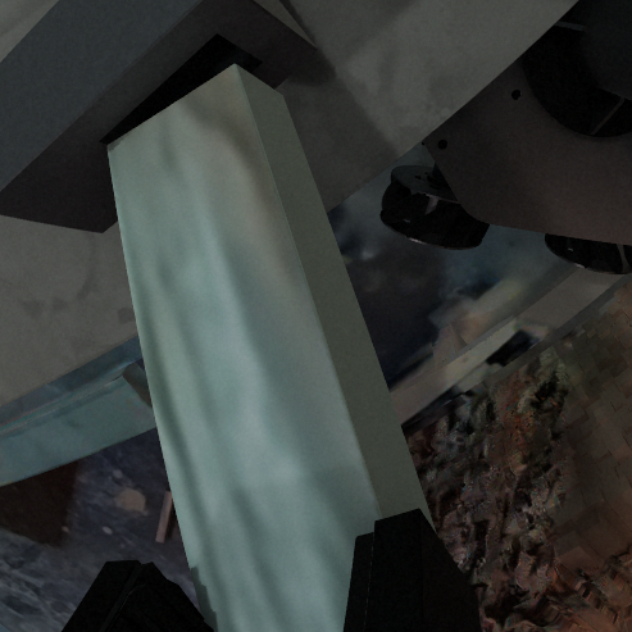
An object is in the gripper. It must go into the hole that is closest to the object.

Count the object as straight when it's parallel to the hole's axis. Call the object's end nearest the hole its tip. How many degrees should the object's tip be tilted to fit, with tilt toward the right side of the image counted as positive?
-12°
